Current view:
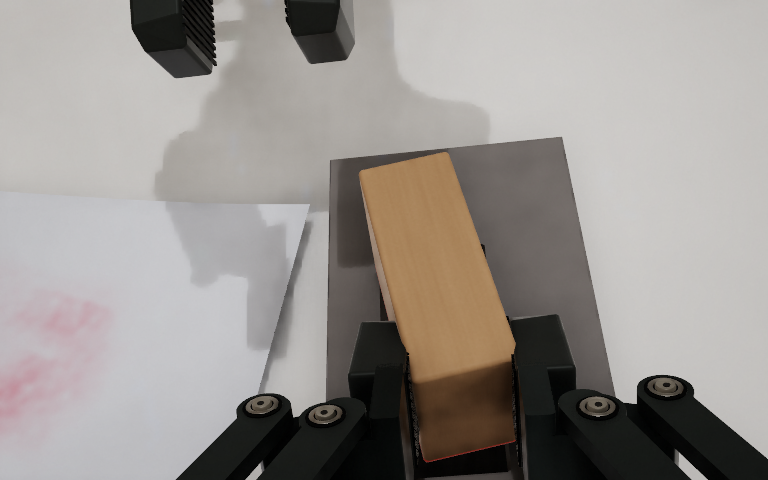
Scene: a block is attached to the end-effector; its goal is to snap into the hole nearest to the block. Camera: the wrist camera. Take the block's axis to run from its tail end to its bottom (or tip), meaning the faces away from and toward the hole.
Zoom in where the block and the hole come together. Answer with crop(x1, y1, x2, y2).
crop(240, 60, 660, 480)
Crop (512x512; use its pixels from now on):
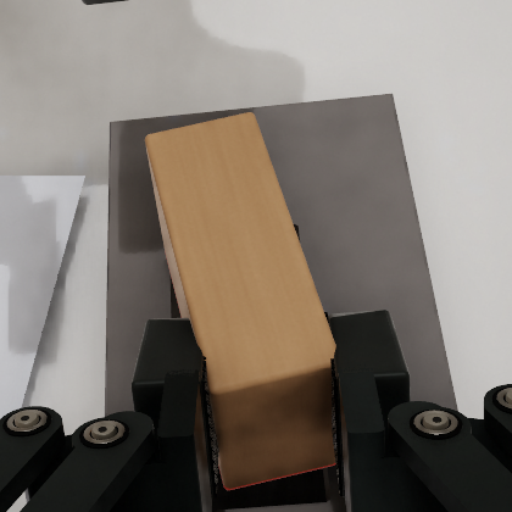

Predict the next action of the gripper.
Turn the block 10° clockwise, as seen from its tail end. Then push it straight in.

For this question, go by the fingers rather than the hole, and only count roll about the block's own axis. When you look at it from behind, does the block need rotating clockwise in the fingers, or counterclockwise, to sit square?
clockwise

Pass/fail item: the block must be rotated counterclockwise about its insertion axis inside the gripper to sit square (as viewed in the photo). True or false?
False

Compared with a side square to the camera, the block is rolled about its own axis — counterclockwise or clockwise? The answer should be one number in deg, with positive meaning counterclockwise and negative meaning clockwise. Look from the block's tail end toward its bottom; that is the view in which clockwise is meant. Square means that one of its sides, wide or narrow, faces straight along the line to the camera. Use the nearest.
9

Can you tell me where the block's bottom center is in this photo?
(244, 349)

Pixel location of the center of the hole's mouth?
(242, 355)

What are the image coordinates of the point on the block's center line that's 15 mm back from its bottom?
(239, 296)

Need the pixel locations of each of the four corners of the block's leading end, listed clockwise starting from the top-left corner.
(164, 250), (261, 228), (339, 466), (225, 493)

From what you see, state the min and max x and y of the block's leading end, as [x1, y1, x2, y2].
[164, 228, 339, 493]

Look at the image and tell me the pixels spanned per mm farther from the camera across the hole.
5.5

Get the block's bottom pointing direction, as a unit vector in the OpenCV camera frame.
[0.10, 0.61, 0.79]

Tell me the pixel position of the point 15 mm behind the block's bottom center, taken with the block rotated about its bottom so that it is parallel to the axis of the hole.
(237, 297)

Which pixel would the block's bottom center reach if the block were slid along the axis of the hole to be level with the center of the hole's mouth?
(245, 353)
